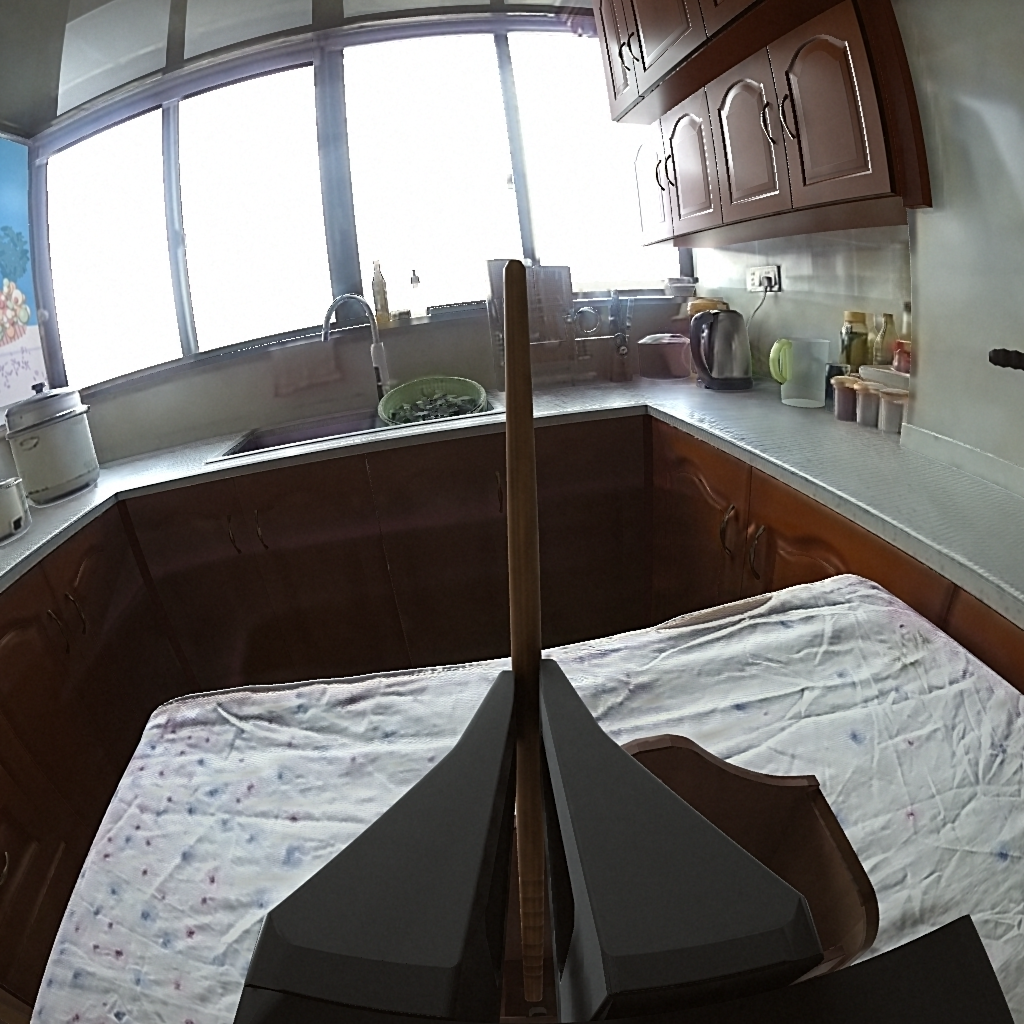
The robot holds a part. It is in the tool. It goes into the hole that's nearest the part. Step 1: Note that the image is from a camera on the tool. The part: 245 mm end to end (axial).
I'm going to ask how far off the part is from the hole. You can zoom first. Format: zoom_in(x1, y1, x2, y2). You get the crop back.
zoom_in(470, 924, 570, 1024)
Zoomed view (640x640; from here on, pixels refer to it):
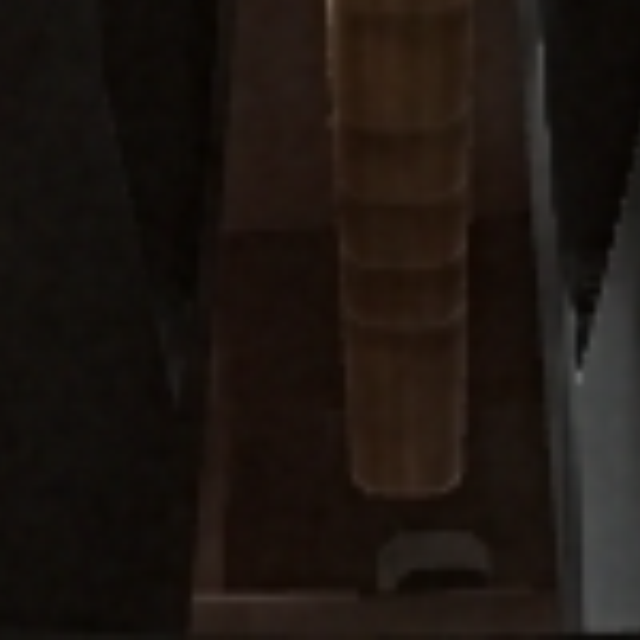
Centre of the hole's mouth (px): [434, 578]
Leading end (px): [406, 453]
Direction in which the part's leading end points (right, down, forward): [0.03, 0.97, 0.25]

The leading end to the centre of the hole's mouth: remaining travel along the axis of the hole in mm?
Unclear from nearly end-on: roughly 28 to 56 mm. A look from the side would settle it.
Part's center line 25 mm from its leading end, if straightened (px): [376, 357]
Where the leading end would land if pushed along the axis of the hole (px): [440, 558]

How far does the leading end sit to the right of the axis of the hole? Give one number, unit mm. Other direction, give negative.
0.5

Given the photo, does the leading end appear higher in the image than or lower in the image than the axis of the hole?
Higher

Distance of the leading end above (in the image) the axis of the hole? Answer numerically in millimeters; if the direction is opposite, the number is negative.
1.6

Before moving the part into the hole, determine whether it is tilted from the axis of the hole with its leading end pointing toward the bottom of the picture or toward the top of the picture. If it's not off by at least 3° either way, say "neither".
Down

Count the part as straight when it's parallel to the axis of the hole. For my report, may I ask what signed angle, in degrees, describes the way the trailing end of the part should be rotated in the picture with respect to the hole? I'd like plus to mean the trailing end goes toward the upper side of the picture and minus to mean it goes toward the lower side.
-7.8°
